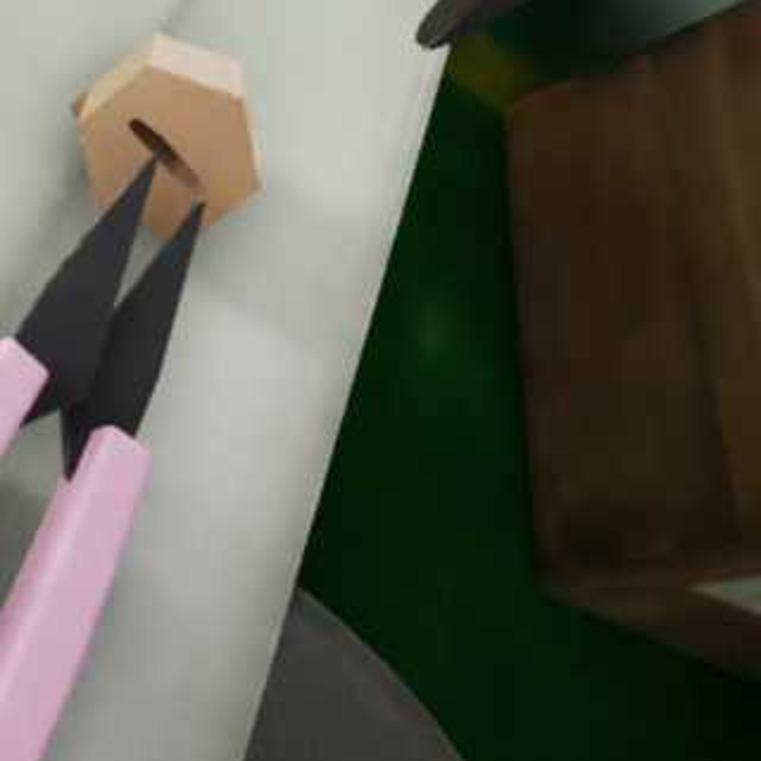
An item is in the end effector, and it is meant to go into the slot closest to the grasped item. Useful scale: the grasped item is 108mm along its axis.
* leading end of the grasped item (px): [179, 177]
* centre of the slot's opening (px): [167, 156]
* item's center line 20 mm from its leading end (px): [118, 298]
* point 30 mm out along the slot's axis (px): [149, 271]
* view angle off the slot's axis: 25 deg
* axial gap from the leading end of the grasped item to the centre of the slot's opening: 3 mm
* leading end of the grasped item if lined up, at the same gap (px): [166, 166]
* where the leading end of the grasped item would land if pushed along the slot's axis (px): [180, 167]
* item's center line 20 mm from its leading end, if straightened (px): [169, 253]

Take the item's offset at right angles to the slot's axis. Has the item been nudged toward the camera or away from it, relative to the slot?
Away from it

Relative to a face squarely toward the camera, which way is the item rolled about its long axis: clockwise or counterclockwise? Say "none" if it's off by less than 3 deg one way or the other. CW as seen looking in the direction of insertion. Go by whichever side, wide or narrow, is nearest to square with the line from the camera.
clockwise

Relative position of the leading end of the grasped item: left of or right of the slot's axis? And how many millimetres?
2 mm right

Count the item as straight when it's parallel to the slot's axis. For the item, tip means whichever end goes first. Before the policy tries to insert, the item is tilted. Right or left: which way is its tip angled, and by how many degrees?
Right, 16 degrees

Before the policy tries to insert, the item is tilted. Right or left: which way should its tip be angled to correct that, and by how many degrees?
Left, 16 degrees

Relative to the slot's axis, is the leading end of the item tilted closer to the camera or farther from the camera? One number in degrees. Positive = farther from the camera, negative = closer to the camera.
-28
